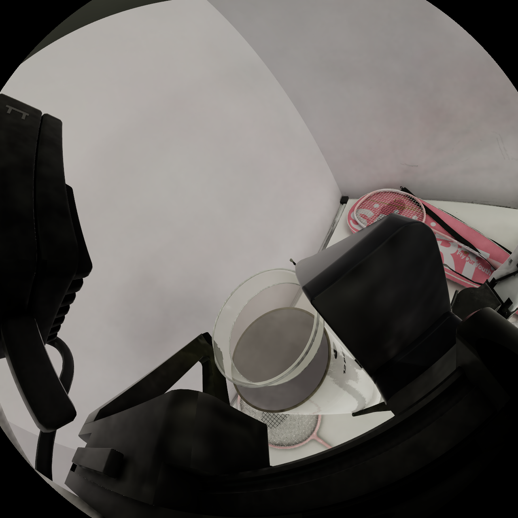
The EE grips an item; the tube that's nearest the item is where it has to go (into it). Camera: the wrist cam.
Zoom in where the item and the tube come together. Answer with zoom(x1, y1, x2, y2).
zoom(180, 240, 420, 480)
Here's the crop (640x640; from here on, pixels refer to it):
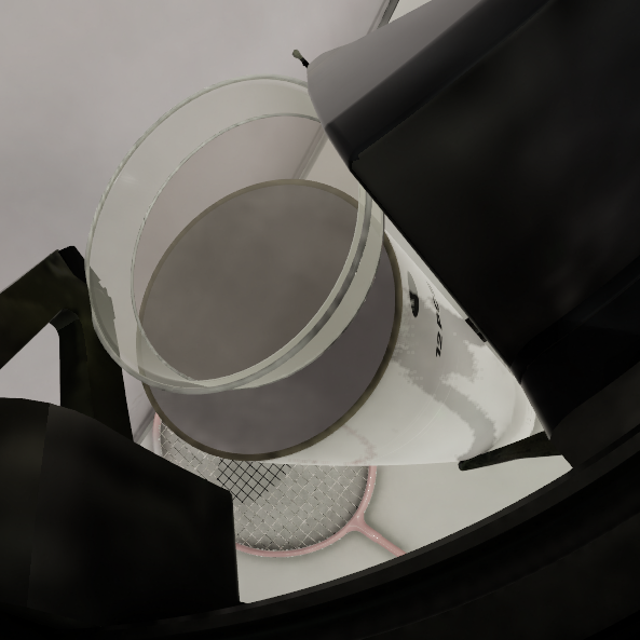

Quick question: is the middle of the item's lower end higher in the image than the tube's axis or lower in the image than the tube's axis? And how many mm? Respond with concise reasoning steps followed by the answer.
Leading end at [243, 243], tube at [253, 311]
Gap along the axis ≈ 10.8 mm
Pushed straight in, it lands at [268, 260]
Its miss has a component of 52.2 px toward the top of the picture
Scale that way ≈ 4.57 px/mm
Offset = 52.2 / 4.57 = 11.4 mm
Answer: 11.4 mm higher

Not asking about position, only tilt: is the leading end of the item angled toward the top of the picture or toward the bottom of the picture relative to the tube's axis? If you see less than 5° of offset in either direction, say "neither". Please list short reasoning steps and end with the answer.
Leading end at [243, 243]
10 mm back along its center line: [215, 226]
If it were straight, that would be at [217, 224]
The difference has a component of 2.2 px toward the bottom of the picture
At about 5.13 px/mm, that's 2.2 / 5.13 = 0.4 mm
Its back end leans asin(0.4 / 10) = 2° that way, so its leading end points toward the top of the picture
Answer: neither

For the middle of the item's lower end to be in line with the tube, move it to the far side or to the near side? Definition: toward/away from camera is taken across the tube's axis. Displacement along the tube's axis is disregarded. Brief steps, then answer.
Leading end at [243, 243], tube at [253, 311]
Gap along the axis ≈ 10.8 mm
Pushed straight in, it lands at [268, 260]
Its miss has a component of 14.8 px to the far side
Scale that way ≈ 3.75 px/mm
Offset = 14.8 / 3.75 = 3.9 mm
Answer: Near side

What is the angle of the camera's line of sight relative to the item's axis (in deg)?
39

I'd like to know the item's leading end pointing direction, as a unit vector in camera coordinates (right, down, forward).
[0.58, 0.56, 0.59]

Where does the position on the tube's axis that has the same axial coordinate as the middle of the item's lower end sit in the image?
[226, 297]
